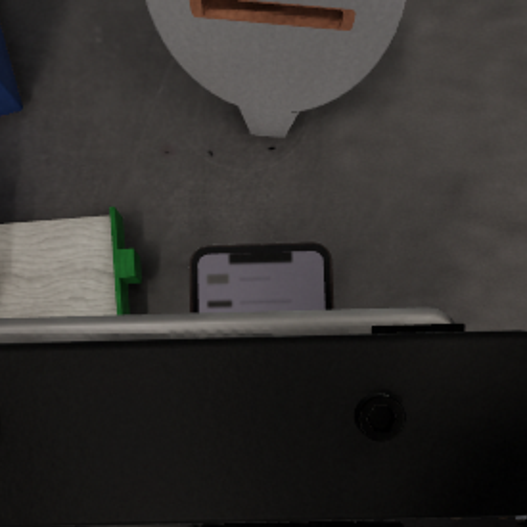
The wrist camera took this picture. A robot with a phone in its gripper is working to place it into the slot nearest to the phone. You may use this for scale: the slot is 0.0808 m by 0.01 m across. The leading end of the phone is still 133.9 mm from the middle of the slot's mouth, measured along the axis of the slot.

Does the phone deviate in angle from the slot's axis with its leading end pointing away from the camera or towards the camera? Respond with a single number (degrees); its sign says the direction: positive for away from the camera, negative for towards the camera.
1
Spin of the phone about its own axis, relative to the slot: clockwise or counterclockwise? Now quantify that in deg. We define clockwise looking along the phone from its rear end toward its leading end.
1° counterclockwise
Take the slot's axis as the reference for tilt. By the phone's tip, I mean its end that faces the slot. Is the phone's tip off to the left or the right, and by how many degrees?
The left, 7°
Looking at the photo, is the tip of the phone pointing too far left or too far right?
It's pointing too far left.
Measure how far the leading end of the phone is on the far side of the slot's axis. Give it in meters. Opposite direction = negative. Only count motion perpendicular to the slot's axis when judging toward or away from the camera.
0.0022
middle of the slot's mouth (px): (272, 13)
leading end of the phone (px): (260, 245)
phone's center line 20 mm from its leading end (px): (261, 280)
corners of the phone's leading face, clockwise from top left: (197, 244), (322, 240), (319, 247), (200, 250)
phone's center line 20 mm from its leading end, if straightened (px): (256, 280)
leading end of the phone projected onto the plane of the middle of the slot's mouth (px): (281, 18)
